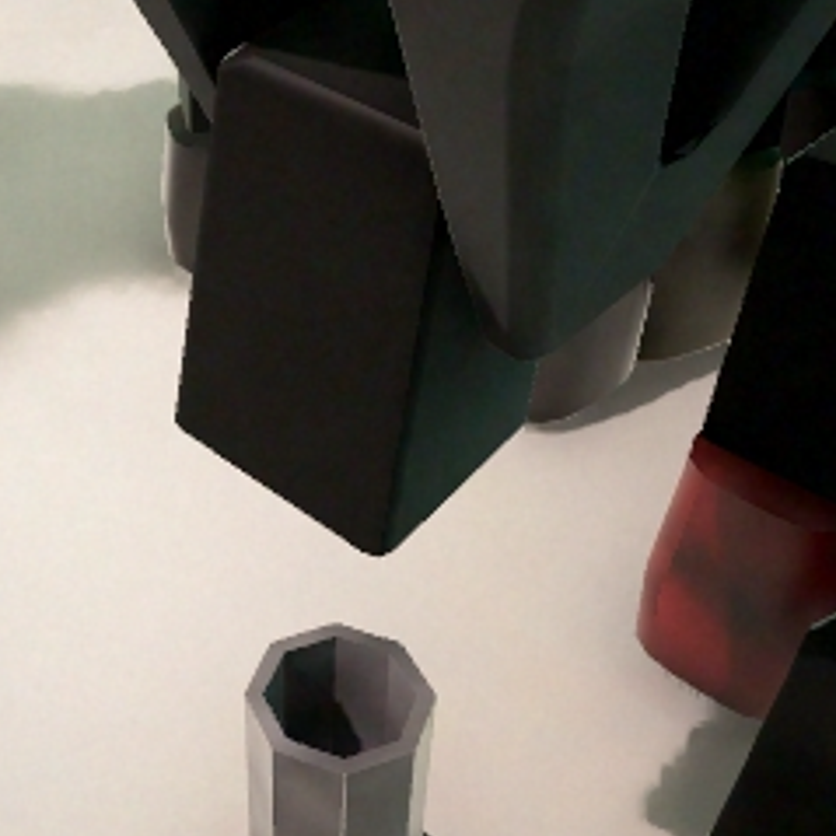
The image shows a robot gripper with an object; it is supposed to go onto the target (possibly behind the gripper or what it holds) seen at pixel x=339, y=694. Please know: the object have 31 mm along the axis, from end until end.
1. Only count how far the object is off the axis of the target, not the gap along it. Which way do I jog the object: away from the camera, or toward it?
toward
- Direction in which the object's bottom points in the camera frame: [0.00, 0.72, 0.69]
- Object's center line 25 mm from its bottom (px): (396,132)
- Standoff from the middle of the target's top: 2.18 cm
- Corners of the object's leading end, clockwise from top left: (166,420), (327,297), (535,414), (380,564)
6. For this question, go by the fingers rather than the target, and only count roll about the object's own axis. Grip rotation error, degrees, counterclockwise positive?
+7°
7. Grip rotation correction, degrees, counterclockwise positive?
-7°
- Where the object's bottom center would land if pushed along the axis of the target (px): (344,616)
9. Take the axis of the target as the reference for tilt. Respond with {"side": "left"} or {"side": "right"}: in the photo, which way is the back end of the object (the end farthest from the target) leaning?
{"side": "right"}
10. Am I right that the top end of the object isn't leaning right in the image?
No
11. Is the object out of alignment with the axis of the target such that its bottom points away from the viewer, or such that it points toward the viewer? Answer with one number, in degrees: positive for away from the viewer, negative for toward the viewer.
6
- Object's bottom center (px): (351,417)
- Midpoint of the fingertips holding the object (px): (449,235)
